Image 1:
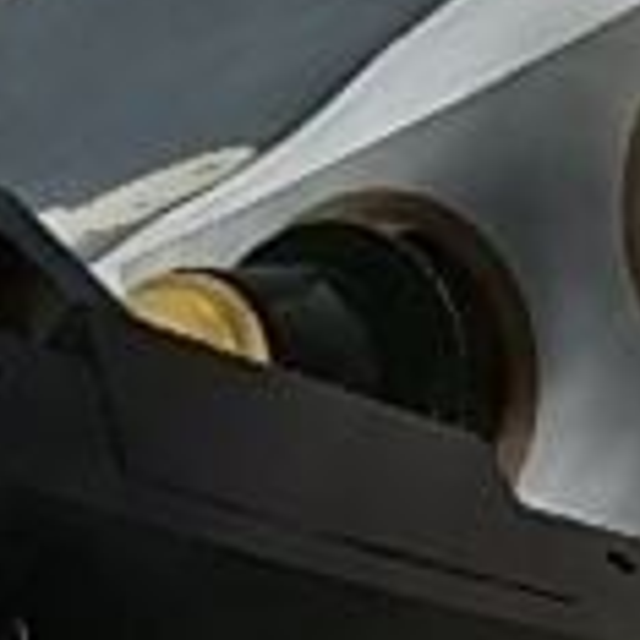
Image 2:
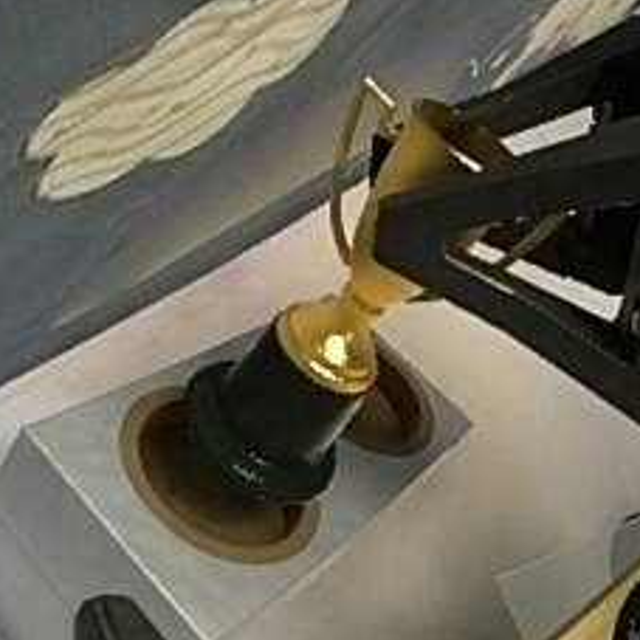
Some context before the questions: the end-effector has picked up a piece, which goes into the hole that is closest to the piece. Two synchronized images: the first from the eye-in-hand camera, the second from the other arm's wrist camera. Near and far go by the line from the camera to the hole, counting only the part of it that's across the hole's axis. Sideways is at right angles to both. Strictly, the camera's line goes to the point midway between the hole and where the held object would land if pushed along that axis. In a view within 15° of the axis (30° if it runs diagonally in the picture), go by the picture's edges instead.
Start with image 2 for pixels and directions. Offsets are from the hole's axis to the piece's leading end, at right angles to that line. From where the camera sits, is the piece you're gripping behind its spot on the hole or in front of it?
Behind
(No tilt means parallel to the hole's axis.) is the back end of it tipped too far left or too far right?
right
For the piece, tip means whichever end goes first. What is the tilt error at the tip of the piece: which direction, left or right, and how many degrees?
Left, 2°
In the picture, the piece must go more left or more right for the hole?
More left
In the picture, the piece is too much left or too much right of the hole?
Too much right
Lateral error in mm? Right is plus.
1.8 mm
